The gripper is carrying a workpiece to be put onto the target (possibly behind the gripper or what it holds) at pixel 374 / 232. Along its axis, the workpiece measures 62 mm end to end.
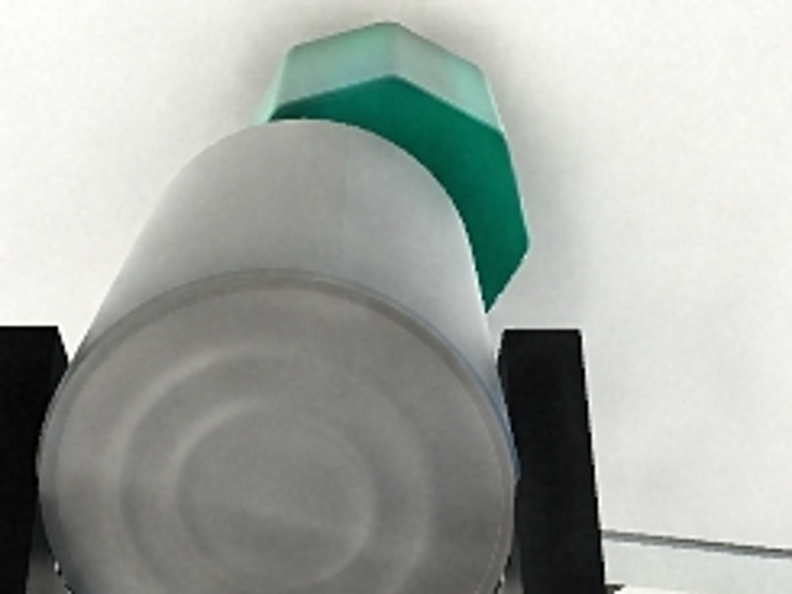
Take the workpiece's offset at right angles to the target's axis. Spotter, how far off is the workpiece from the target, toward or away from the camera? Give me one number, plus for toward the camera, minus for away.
-4.5 mm
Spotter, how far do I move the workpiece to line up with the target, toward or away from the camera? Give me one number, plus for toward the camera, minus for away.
+4.5 mm
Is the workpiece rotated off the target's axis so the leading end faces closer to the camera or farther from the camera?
Farther
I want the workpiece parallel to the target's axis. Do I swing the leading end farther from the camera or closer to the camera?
Closer
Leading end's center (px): [304, 284]
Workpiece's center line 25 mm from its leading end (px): [294, 355]
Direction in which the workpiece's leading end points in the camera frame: [0.07, -0.39, 0.92]
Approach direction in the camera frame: [0.07, -0.42, 0.91]
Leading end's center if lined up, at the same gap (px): [374, 254]
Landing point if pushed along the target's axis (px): [306, 261]
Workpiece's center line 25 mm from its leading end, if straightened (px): [295, 361]
